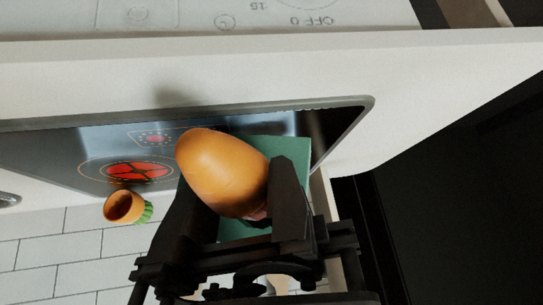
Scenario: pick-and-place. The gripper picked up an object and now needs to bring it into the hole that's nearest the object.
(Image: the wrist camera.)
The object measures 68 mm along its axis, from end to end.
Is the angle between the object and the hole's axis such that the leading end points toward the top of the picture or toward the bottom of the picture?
Down
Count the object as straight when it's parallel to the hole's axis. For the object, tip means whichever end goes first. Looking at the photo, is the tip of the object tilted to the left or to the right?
To the right.
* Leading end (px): [255, 193]
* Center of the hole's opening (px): [259, 196]
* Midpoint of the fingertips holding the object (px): [243, 179]
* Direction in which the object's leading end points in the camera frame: [0.31, 0.43, 0.85]
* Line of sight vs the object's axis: 28°
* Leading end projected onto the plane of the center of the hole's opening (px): [257, 194]
